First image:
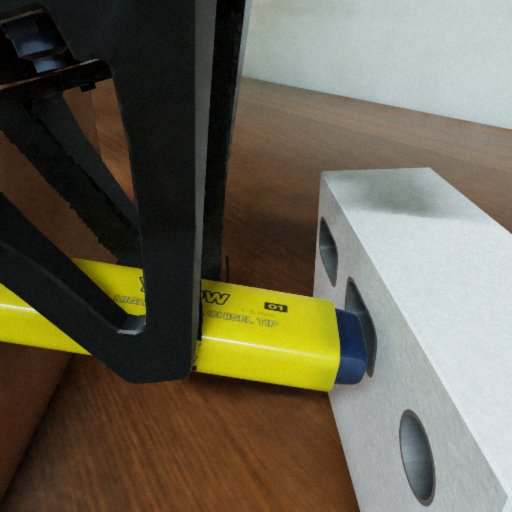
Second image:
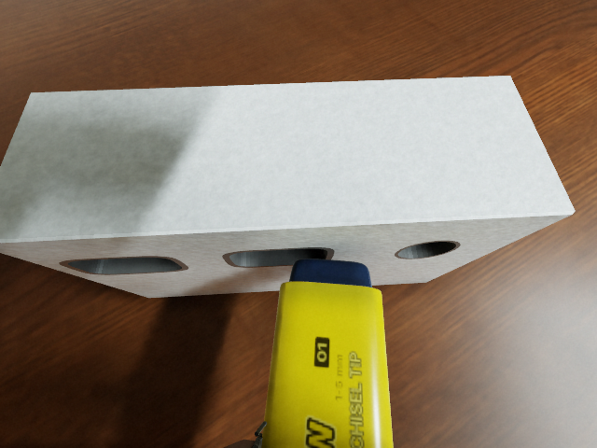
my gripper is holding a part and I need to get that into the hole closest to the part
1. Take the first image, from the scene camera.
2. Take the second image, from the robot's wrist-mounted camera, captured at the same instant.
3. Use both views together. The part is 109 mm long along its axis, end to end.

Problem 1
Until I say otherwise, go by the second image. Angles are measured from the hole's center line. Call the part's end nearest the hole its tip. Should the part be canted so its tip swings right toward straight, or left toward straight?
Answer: Left

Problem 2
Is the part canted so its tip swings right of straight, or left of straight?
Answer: Right

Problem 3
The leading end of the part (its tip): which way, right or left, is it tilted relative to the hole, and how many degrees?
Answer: Right, 7.5°

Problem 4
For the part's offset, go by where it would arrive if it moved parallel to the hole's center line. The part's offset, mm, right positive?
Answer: 13.1 mm

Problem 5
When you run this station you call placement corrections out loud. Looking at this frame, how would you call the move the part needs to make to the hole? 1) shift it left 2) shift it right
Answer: 1

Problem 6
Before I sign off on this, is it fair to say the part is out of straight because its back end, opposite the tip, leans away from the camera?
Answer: No

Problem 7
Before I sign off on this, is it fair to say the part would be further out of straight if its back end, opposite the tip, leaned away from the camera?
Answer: No

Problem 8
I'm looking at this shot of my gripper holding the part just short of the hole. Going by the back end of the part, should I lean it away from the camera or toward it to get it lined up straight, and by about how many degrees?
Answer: Away from the camera, 9.3°

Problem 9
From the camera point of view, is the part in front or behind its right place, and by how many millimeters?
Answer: In front, 2.5 mm

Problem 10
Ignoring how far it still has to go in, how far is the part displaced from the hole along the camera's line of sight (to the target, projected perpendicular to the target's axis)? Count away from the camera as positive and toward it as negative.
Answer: -2.5 mm
